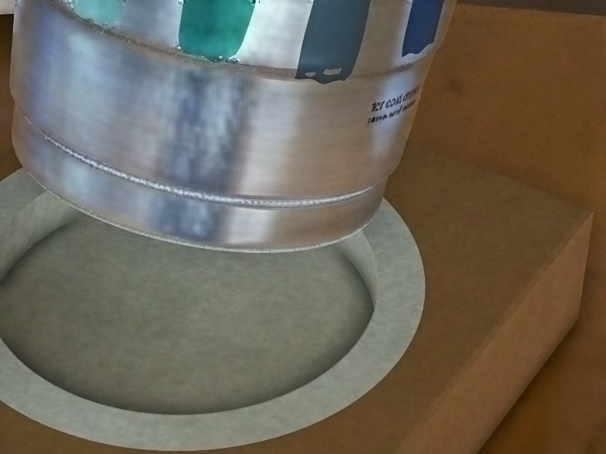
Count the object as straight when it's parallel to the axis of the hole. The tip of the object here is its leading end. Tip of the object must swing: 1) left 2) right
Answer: 2
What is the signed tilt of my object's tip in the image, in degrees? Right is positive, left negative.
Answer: -10°
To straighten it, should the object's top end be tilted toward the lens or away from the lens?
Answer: Toward the lens, 15 degrees.
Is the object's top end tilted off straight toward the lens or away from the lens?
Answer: Away from the lens, 15 degrees.
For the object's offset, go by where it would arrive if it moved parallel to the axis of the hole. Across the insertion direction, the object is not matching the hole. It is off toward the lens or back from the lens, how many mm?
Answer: Back from the lens, 2.3 mm.
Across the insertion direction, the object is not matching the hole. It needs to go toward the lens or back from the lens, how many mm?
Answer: Toward the lens, 2.3 mm.
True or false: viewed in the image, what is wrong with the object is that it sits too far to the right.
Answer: True
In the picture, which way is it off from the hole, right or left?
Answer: right
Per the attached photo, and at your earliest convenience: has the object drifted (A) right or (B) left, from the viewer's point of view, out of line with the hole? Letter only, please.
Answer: A
